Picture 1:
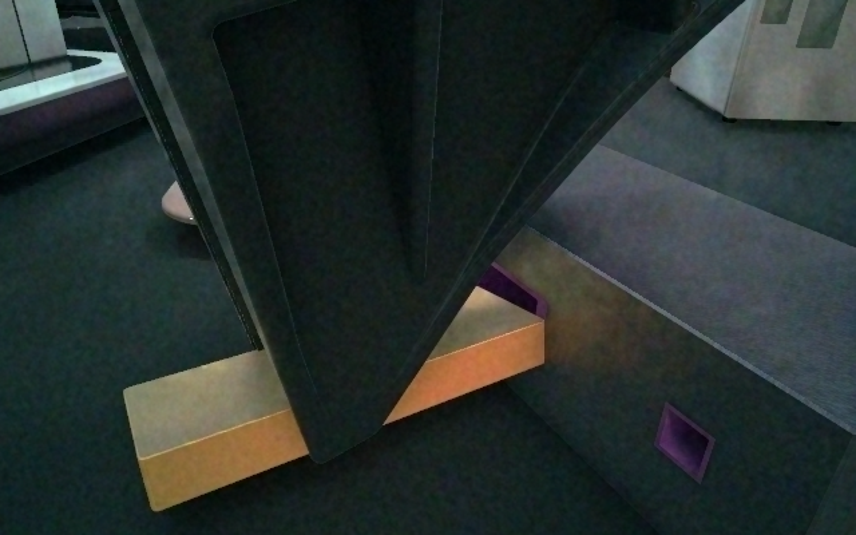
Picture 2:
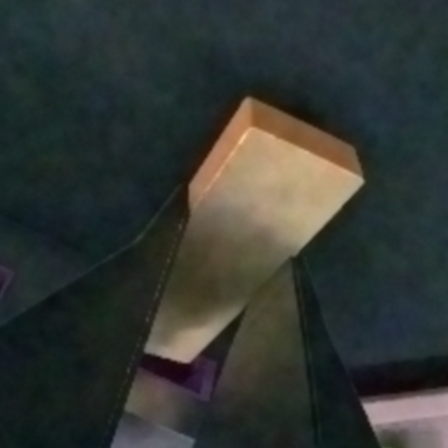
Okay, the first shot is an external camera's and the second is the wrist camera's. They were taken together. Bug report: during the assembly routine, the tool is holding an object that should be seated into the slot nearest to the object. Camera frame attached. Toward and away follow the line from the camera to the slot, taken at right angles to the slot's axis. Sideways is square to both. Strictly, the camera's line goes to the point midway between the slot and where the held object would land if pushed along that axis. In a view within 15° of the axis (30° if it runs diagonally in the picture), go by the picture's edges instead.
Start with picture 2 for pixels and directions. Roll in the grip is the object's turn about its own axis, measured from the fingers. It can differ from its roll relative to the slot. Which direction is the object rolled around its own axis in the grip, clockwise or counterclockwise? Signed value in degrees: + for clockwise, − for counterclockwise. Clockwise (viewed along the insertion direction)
-11
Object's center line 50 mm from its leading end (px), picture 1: (286, 396)
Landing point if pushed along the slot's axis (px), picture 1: (512, 320)
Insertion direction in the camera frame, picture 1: [0.87, -0.22, 0.44]
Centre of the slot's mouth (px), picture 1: (498, 293)
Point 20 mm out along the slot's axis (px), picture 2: (196, 324)
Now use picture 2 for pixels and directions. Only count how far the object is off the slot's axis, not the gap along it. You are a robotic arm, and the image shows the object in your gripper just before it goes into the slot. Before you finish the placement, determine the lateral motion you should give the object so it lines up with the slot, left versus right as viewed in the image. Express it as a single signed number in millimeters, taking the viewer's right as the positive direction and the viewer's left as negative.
+6.7 mm
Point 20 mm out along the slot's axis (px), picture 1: (418, 316)
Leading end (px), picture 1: (509, 321)
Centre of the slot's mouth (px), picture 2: (162, 359)
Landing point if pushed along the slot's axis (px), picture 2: (147, 339)
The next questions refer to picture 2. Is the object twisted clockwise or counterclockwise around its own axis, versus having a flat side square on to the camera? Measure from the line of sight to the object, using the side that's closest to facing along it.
Counterclockwise
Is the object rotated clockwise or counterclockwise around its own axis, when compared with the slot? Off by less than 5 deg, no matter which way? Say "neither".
Counterclockwise
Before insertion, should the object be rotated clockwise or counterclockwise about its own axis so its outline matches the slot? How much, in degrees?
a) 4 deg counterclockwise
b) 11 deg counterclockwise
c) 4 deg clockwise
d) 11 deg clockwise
d
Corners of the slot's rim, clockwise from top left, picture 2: (125, 323), (207, 362), (200, 394), (114, 355)
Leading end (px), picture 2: (148, 338)
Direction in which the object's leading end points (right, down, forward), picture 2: [-0.36, 0.51, 0.78]
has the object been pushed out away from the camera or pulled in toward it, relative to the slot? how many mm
pushed out away from the camera, 1.4 mm
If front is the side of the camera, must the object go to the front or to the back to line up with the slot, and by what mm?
To the front, 1.4 mm.
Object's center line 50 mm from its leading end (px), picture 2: (240, 223)
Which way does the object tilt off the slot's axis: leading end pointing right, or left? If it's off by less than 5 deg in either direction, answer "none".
none
